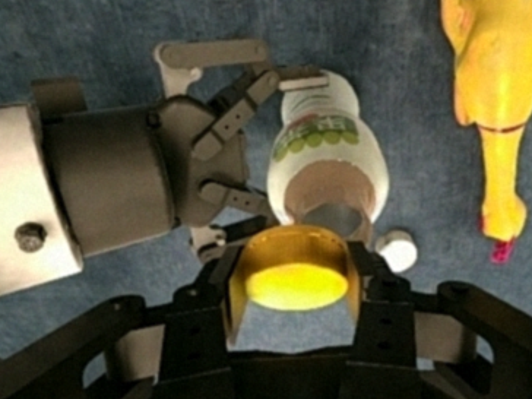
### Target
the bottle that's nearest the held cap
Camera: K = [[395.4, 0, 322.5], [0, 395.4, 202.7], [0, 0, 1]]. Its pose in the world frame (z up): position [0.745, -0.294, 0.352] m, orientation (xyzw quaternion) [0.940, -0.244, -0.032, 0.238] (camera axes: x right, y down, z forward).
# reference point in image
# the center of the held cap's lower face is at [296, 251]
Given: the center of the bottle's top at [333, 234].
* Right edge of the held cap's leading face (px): [345, 248]
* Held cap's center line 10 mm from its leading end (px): [296, 274]
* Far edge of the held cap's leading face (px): [299, 273]
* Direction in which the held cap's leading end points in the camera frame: [-0.05, -0.80, 0.60]
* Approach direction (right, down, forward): [-0.06, -0.46, 0.88]
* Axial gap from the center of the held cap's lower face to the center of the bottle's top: 9.7 mm
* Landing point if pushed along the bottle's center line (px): [296, 237]
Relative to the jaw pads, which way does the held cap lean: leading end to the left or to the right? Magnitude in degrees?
0°
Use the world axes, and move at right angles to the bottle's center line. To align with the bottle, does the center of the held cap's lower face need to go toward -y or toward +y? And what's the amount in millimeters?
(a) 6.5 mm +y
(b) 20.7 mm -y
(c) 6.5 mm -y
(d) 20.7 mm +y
c
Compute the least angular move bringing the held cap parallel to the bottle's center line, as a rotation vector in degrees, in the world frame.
[-22, 12, 0]
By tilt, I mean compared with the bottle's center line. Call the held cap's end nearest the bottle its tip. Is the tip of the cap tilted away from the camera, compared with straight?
No
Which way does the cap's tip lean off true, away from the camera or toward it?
Toward
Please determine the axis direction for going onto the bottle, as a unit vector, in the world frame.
[0.00, 0.00, -1.00]
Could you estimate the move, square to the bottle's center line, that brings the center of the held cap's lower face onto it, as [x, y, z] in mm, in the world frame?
[14.1, -6.5, 0.0]
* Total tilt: 25°
